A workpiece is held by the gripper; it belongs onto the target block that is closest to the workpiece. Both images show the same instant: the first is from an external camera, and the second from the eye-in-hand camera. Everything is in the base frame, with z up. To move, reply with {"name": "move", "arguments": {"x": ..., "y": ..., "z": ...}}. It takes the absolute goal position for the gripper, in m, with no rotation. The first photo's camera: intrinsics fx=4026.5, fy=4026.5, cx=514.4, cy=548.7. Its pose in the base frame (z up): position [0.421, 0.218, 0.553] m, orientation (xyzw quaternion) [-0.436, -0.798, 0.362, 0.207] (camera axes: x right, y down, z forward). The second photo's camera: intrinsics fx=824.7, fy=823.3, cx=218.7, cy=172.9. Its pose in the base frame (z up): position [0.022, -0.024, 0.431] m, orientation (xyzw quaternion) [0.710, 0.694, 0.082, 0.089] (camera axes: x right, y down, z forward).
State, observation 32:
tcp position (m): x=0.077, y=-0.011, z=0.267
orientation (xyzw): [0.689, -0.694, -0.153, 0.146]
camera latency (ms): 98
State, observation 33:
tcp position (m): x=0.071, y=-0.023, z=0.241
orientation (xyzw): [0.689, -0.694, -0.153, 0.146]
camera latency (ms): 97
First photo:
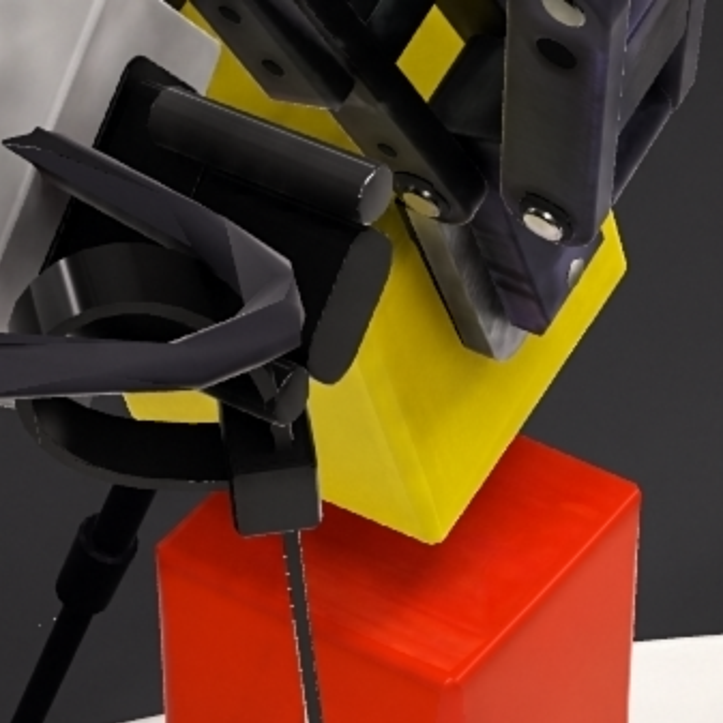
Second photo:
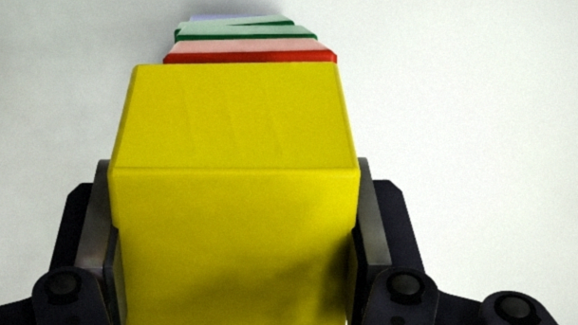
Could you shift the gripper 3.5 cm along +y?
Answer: {"name": "move", "arguments": {"x": 0.071, "y": 0.012, "z": 0.241}}
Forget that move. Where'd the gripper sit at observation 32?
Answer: x=0.077, y=-0.011, z=0.267
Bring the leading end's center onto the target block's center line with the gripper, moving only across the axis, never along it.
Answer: {"name": "move", "arguments": {"x": 0.073, "y": -0.018, "z": 0.241}}
